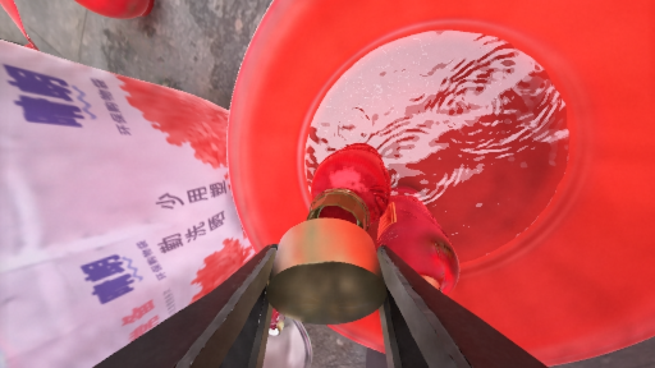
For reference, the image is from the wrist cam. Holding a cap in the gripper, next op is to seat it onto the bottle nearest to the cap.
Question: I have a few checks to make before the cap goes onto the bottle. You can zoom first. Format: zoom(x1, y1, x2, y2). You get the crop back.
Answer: zoom(240, 90, 460, 310)
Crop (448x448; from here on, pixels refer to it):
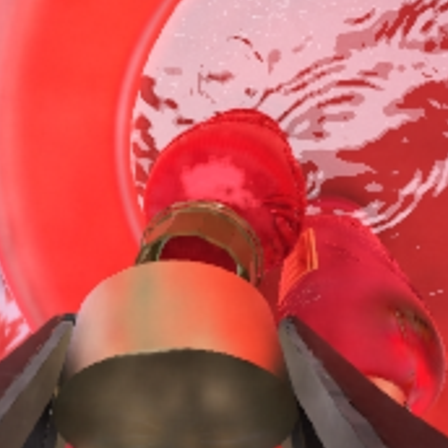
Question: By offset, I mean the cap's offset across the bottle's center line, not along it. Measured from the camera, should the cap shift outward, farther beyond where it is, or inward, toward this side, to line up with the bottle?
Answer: Outward
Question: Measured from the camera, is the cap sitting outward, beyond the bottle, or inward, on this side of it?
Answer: Inward
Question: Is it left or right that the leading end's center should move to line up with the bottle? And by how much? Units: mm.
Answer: 0.7 mm left
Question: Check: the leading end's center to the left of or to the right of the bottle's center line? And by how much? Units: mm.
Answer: 0.7 mm right
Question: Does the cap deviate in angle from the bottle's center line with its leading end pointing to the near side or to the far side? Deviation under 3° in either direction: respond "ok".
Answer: Near side
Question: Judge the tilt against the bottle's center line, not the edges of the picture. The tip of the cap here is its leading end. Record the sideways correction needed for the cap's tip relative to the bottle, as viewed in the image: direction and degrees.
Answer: Right, 17°
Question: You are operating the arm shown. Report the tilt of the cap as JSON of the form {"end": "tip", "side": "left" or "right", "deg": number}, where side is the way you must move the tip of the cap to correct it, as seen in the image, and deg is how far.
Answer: {"end": "tip", "side": "right", "deg": 17}
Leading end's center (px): (175, 331)
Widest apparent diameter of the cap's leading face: 196 px
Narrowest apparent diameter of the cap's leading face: 127 px
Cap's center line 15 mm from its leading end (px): (174, 389)
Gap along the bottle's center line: 35.3 mm
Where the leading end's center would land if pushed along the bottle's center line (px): (201, 262)
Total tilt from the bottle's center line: 19°
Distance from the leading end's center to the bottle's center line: 10.9 mm
